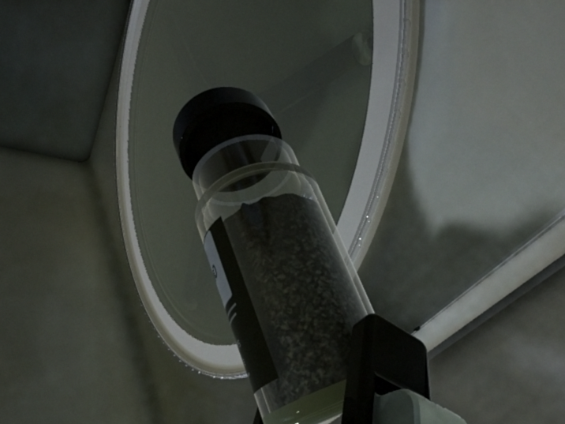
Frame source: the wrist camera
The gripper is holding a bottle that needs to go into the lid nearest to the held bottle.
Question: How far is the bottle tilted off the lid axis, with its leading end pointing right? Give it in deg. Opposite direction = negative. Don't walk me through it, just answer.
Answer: 4
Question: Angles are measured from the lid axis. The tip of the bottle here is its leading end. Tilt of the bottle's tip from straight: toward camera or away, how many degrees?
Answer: Toward, 10°
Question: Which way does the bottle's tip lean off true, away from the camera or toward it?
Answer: Toward
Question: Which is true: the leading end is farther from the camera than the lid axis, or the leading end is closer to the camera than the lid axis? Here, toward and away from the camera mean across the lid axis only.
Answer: Closer
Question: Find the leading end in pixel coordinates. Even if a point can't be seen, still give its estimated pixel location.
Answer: [246, 173]
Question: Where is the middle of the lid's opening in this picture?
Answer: [233, 152]
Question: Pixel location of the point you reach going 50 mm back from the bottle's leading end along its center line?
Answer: [294, 297]
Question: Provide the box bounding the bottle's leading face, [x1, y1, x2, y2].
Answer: [192, 134, 295, 205]
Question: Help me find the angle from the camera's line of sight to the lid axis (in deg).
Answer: 41°
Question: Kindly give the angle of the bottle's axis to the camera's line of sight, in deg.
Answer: 54°
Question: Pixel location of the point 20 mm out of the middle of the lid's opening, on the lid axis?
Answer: [249, 183]
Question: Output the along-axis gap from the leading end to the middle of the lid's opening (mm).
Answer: 31.7 mm
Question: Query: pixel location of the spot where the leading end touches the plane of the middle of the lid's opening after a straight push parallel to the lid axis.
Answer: [219, 119]
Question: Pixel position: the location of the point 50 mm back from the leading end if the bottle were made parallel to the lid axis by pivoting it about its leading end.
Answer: [299, 283]
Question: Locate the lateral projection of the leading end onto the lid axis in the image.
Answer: [258, 203]
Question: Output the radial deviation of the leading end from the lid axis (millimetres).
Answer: 16.6 mm
